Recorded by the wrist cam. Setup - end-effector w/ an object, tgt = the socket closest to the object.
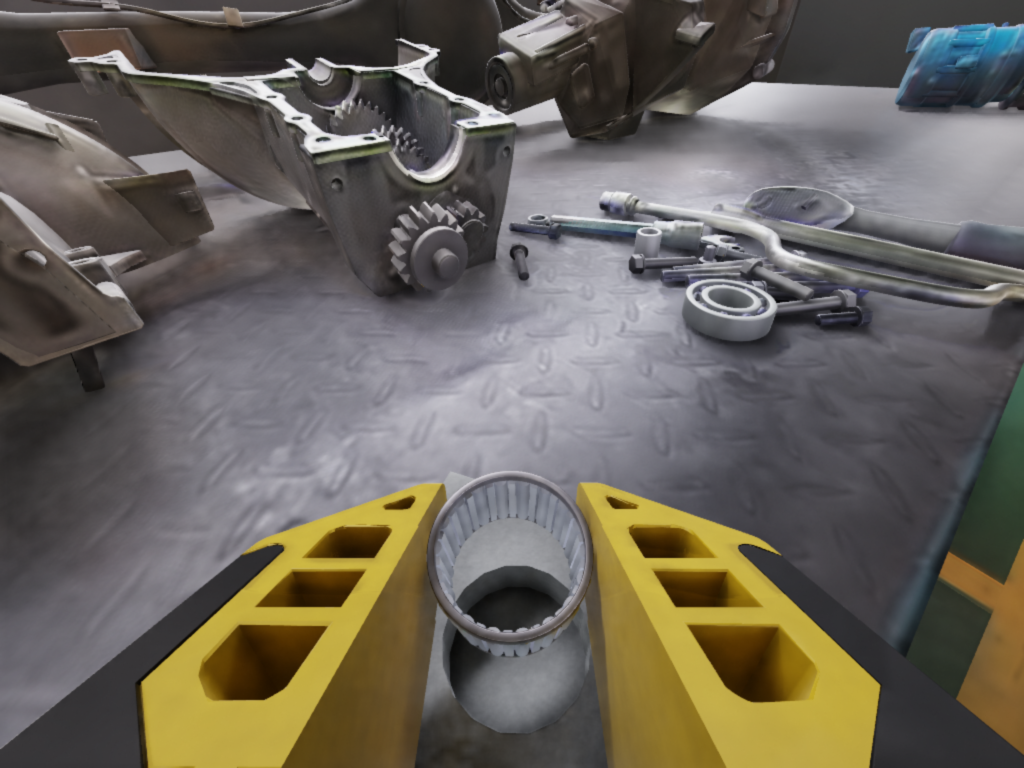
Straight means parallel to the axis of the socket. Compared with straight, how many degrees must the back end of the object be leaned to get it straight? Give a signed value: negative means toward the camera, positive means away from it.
+10°
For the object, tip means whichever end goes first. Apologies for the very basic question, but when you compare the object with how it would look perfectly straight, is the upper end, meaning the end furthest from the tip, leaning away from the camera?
No
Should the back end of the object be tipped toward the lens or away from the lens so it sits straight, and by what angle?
Away from the lens, 10°
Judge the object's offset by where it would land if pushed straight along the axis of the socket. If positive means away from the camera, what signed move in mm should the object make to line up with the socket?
-7.5 mm
